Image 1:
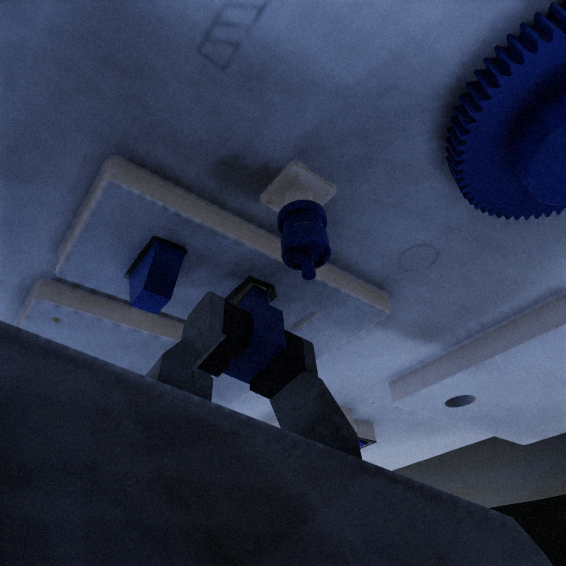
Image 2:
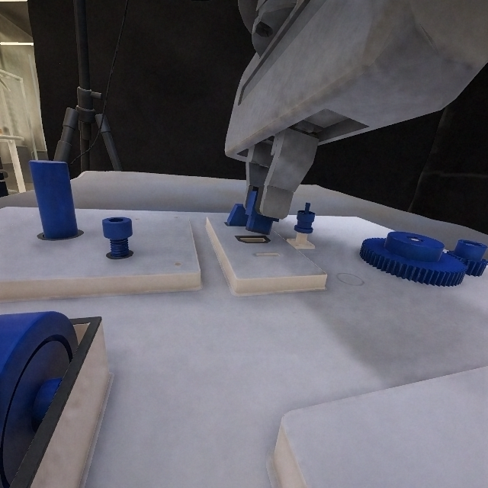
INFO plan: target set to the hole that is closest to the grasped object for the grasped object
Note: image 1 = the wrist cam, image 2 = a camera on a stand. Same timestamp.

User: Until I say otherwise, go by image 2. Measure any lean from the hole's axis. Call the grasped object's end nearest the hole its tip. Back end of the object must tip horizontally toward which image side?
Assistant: Left

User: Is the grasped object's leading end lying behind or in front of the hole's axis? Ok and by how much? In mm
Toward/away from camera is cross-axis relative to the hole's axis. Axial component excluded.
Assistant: Behind, 3 mm

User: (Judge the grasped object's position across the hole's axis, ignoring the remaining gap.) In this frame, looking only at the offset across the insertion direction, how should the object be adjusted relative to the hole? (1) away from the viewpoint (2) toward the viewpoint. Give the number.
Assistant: 2

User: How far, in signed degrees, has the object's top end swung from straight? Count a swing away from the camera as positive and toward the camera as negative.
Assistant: +11°

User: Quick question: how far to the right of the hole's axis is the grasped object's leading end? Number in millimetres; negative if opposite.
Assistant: 2

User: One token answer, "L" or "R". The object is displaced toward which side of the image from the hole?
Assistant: R
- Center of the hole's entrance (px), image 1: (248, 299)
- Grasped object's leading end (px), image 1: (250, 303)
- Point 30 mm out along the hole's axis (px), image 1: (249, 371)
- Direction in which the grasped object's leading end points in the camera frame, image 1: [-0.07, -0.61, 0.79]
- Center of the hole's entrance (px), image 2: (253, 239)
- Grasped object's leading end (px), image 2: (257, 232)
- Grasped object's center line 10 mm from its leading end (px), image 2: (261, 218)
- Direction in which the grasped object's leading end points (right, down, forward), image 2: [-0.23, 0.96, 0.17]
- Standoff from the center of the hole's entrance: 4 mm
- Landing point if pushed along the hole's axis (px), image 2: (257, 238)
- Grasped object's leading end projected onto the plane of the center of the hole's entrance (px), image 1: (250, 293)
